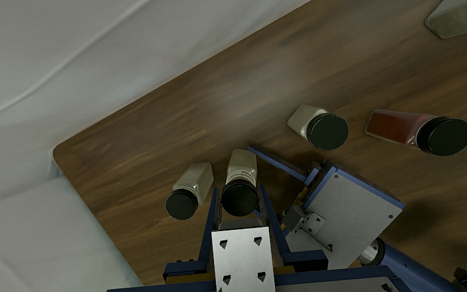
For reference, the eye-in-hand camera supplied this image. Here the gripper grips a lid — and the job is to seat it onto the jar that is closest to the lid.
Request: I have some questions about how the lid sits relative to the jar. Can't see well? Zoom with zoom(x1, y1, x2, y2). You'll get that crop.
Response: zoom(180, 150, 280, 250)
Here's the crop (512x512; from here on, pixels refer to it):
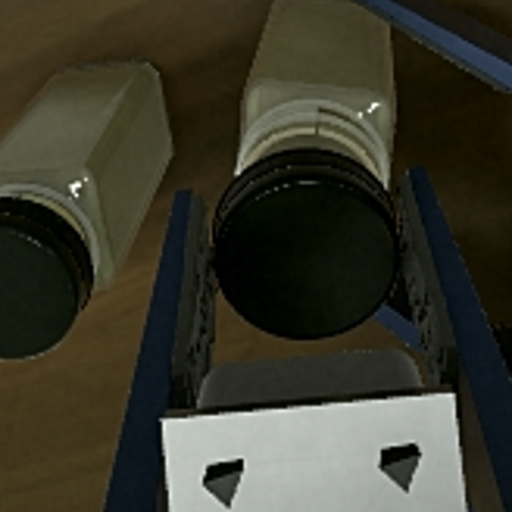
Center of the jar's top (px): [309, 193]
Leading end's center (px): [304, 230]
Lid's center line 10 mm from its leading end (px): [307, 255]
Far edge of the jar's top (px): [302, 258]
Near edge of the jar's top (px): [317, 126]
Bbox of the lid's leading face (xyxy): [212, 146, 396, 310]
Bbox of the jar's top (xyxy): [237, 126, 383, 258]
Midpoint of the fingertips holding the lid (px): [305, 232]
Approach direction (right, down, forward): [0.10, -0.28, 0.96]
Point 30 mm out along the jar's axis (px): [301, 265]
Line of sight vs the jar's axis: 29.7°
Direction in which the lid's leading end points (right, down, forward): [-0.02, -0.27, 0.96]
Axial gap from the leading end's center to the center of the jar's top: 17 mm
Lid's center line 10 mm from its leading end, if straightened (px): [301, 256]
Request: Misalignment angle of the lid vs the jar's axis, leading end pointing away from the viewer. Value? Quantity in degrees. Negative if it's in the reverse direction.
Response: +1.4
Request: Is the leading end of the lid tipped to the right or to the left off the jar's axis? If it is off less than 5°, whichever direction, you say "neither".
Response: Left
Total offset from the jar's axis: 1 mm
